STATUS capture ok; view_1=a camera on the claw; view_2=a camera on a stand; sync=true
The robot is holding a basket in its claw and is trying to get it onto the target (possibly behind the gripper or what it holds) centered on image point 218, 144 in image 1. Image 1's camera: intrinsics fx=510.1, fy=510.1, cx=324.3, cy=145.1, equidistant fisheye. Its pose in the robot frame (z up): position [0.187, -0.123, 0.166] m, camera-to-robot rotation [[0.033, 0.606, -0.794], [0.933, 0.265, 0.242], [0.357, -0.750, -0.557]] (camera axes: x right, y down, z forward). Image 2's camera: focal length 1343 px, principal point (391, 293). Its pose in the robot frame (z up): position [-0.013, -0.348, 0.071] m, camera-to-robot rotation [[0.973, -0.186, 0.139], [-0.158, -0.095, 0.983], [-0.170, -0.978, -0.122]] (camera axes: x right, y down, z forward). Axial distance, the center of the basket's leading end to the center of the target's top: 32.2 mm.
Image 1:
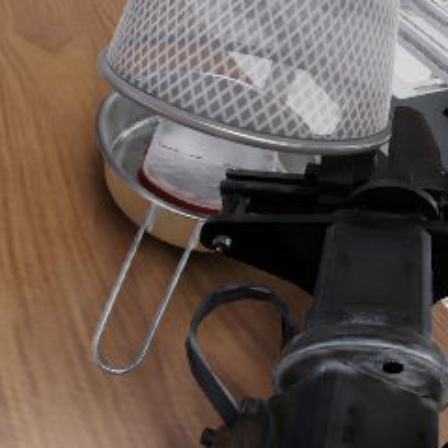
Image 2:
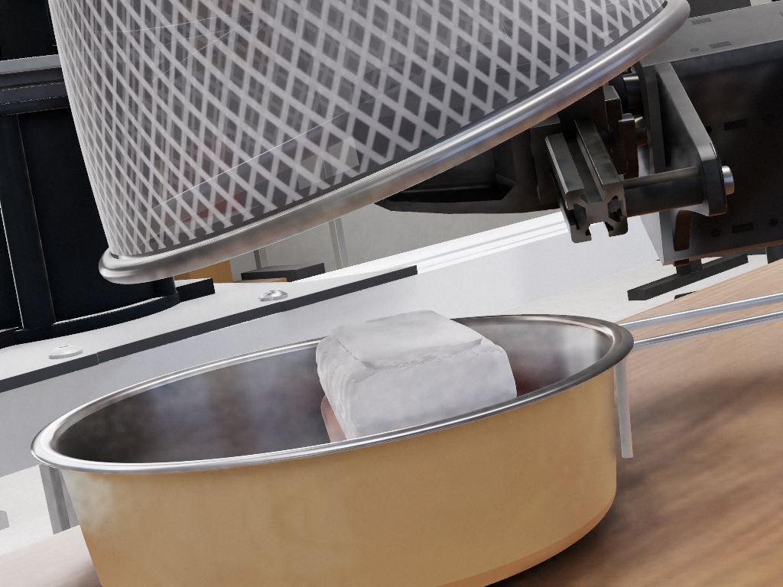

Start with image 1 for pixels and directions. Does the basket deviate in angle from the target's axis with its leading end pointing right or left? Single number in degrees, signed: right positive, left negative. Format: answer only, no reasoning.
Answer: 4

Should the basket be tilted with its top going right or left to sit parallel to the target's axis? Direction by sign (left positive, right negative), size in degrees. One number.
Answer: -4

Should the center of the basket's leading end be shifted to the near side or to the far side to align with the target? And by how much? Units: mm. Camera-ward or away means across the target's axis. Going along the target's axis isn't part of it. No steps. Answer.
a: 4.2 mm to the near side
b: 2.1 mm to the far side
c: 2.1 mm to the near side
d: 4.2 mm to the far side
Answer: d

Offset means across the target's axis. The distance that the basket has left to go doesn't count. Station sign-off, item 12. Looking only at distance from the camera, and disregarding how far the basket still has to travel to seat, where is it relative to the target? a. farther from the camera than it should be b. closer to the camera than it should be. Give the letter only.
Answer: b

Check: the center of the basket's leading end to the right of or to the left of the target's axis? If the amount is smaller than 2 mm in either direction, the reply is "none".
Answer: right

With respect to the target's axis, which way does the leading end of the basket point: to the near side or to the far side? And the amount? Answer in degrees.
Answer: near side, 15°

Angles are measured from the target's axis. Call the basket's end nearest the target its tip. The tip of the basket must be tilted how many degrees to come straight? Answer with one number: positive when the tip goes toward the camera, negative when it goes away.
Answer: -15°

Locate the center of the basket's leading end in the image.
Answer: (247, 89)

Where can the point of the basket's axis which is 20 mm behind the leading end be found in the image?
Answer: (261, 37)

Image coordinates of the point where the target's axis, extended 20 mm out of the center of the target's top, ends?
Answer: (230, 106)

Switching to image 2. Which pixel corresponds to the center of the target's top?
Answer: (401, 332)

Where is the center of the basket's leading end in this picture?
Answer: (391, 149)

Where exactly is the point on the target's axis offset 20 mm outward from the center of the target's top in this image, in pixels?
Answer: (382, 221)

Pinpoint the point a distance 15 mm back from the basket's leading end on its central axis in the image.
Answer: (356, 71)

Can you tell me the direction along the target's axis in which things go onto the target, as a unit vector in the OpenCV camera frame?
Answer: [0.17, 0.98, 0.12]

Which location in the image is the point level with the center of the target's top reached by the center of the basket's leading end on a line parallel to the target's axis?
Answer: (421, 324)

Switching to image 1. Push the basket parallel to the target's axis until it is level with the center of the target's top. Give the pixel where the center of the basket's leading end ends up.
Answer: (226, 153)

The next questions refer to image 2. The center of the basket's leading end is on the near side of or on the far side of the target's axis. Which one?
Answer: far side

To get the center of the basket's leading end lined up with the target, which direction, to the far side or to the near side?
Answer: near side

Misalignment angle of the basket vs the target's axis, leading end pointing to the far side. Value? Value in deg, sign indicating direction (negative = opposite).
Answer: 6
